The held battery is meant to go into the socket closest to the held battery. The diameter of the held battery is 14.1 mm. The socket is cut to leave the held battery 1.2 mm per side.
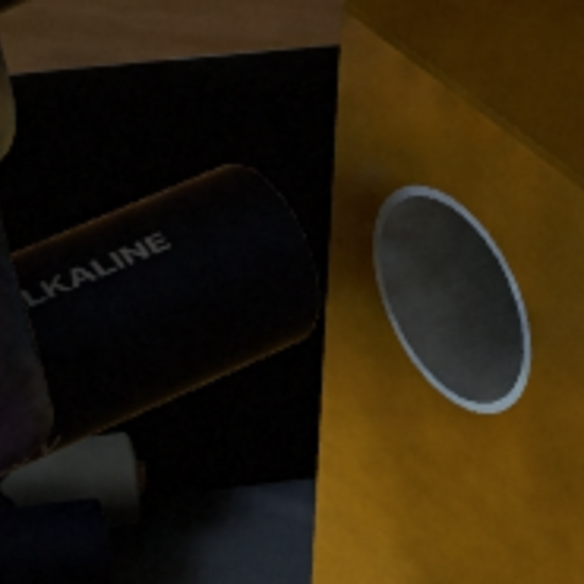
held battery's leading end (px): (267, 251)
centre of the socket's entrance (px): (450, 300)
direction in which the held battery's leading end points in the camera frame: [0.78, -0.42, 0.47]
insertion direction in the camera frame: [0.74, -0.42, 0.52]
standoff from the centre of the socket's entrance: 8.4 mm
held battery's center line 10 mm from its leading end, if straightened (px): (159, 300)
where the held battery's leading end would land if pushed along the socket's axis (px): (354, 212)
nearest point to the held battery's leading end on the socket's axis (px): (363, 342)

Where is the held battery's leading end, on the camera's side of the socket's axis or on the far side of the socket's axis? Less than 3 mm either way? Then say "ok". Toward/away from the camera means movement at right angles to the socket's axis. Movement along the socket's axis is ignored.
far side

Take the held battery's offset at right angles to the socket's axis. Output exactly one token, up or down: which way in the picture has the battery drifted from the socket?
up

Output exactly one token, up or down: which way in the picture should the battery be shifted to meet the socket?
down
